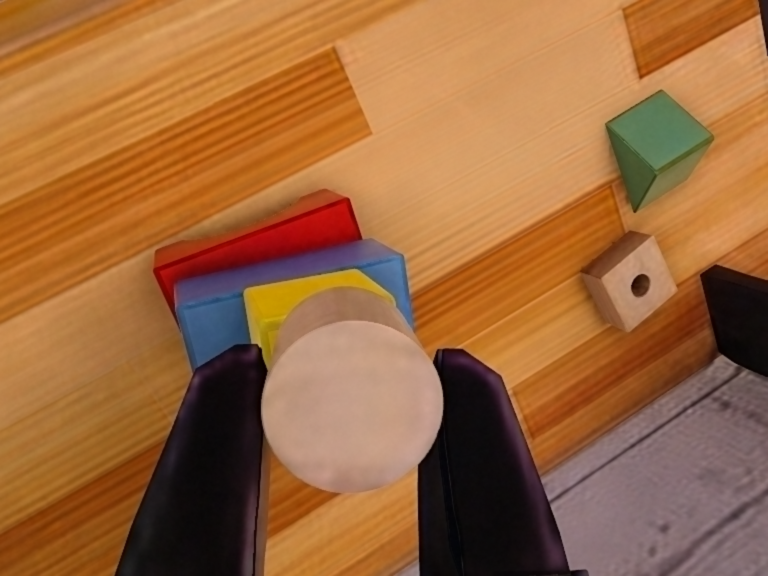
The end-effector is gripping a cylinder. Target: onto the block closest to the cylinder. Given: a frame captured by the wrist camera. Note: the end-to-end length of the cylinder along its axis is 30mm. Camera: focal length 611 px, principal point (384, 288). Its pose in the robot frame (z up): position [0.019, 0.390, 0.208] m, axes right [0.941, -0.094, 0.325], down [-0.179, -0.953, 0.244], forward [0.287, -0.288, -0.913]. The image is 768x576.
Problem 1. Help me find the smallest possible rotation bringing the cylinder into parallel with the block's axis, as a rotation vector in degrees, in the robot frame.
[6, 12, 0]
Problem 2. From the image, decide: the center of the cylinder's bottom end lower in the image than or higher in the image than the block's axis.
Higher
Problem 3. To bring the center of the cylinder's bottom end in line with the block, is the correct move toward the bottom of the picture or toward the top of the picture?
Down
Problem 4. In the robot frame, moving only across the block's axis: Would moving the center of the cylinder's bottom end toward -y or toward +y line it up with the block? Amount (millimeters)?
7.0 mm -y
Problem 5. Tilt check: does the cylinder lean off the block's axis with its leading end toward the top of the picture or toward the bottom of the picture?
Down
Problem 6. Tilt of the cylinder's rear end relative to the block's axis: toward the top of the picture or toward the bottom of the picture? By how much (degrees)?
5° up
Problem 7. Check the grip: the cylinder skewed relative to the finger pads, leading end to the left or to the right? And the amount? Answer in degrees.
0°
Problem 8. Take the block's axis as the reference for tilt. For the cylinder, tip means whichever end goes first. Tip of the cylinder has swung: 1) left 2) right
2
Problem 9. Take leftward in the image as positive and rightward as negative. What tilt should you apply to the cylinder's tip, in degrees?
13°
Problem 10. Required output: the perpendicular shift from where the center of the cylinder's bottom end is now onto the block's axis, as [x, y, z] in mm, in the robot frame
[-0.1, -7.0, 0.0]
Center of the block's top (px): (337, 371)
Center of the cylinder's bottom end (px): (344, 354)
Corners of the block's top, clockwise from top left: (258, 323), (397, 296), (407, 414), (278, 447)
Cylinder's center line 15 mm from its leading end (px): (348, 378)
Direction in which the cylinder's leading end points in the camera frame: [-0.11, -0.18, 0.98]
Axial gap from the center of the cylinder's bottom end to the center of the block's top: 8.1 mm
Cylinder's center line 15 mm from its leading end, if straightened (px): (367, 383)
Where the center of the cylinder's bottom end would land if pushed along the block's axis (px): (334, 341)
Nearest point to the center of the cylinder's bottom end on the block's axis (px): (348, 386)
